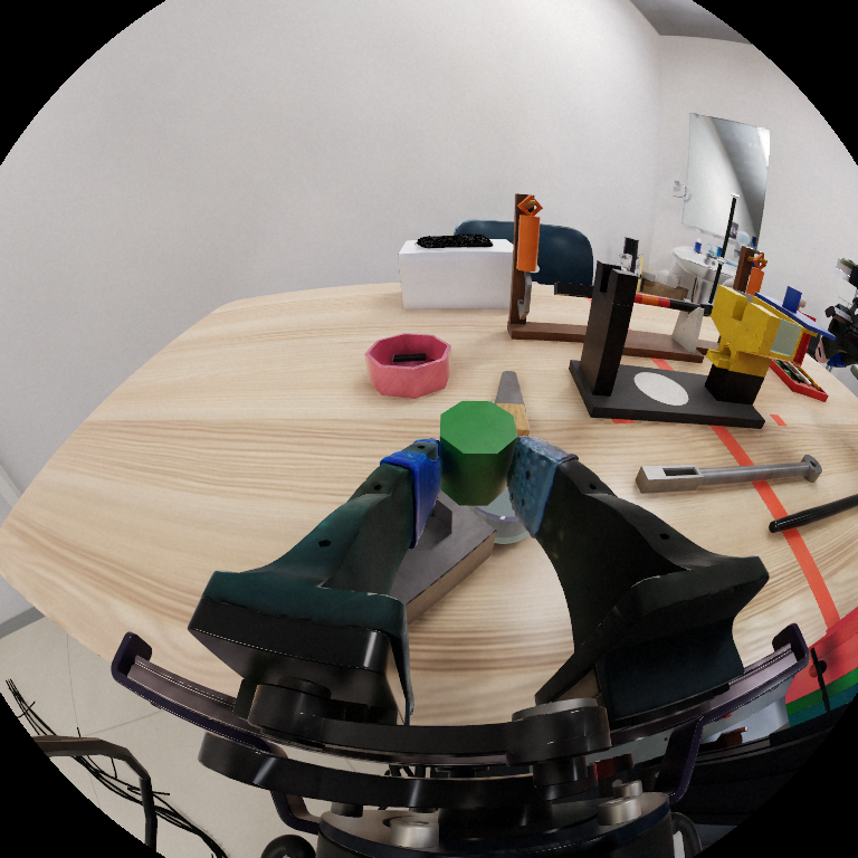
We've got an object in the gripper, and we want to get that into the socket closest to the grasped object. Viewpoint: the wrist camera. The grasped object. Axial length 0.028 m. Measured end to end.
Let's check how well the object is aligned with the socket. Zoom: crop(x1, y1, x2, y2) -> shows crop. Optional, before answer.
crop(290, 330, 610, 650)
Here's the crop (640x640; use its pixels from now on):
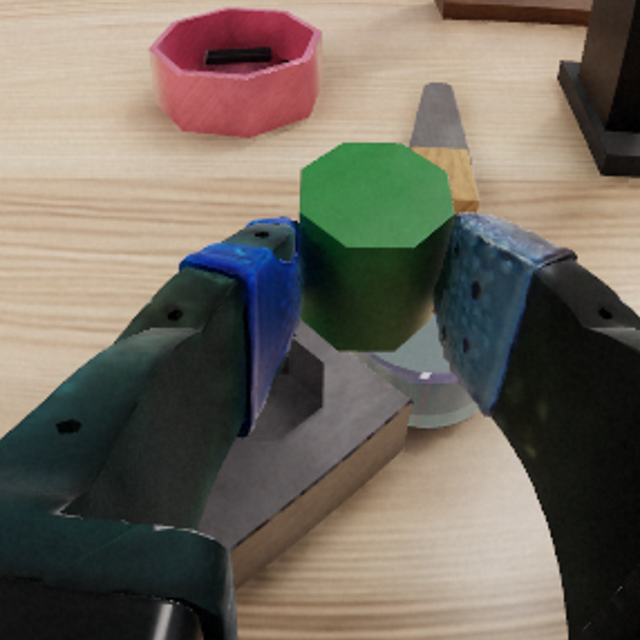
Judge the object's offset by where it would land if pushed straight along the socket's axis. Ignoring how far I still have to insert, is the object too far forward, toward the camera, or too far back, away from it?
It's too far forward.
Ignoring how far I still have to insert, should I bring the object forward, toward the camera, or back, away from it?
I should bring it back.
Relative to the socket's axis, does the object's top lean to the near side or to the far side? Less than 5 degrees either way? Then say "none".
Near side
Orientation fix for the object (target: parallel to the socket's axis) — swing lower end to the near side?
Yes
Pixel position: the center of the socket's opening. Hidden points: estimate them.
(257, 382)
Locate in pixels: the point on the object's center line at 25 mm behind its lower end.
(374, 203)
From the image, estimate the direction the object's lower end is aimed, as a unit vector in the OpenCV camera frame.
[0.02, 0.71, 0.70]
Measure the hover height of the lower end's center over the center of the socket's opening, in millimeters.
30 mm
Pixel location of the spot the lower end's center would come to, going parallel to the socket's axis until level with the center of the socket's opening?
(355, 392)
